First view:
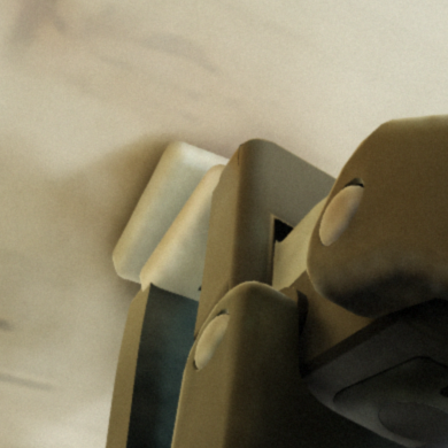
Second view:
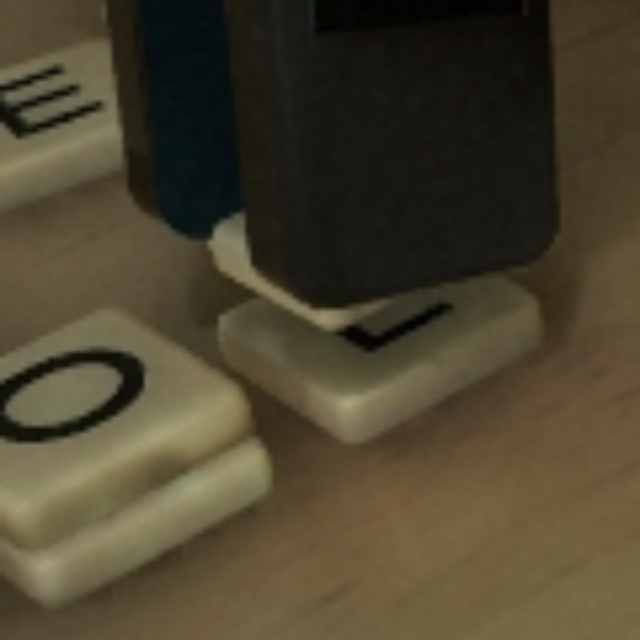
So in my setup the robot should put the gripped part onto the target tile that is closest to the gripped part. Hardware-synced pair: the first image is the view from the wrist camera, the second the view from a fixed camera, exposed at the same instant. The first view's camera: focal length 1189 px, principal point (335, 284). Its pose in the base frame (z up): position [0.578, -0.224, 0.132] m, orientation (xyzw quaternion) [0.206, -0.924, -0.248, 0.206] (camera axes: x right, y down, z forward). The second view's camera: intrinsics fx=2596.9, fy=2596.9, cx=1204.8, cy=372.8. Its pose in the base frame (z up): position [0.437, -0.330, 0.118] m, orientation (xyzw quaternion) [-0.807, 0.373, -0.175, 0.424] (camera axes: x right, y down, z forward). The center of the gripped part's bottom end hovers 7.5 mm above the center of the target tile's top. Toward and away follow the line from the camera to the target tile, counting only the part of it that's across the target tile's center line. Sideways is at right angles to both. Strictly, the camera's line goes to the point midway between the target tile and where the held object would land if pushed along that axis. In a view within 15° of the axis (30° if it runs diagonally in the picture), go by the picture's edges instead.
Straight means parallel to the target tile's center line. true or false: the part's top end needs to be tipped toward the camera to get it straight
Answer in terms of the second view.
true

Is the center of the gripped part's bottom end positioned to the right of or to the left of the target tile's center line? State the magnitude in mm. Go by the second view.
right, 1 mm

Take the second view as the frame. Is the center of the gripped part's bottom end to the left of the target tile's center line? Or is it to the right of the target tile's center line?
right

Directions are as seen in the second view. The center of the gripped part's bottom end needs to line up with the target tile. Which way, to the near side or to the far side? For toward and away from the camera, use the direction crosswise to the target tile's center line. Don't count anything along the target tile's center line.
far side

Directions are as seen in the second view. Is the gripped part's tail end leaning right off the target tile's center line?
no

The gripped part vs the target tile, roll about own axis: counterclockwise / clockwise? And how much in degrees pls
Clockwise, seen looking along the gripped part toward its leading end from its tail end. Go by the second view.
clockwise, 2.6°

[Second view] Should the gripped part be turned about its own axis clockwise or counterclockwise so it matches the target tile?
counterclockwise
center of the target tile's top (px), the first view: (211, 239)
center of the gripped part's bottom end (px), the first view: (241, 245)
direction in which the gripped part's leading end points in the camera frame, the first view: [-0.24, -0.64, 0.73]
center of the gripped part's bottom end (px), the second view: (380, 245)
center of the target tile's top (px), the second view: (375, 305)
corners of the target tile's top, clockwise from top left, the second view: (204, 316), (407, 216), (546, 294), (340, 405)
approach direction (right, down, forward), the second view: [0.03, 0.81, 0.58]
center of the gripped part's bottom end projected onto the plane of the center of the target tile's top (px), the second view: (400, 325)
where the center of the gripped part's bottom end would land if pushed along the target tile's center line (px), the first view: (228, 214)

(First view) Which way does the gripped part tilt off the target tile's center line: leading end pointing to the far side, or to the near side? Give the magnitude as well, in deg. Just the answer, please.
near side, 6.0°

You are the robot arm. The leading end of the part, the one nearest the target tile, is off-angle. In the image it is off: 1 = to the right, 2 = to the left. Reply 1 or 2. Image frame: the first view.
1

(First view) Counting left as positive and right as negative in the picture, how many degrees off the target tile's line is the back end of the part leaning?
3.7°

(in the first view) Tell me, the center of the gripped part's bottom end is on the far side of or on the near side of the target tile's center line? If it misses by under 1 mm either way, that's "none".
near side

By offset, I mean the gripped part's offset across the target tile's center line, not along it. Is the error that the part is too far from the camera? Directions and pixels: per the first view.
No
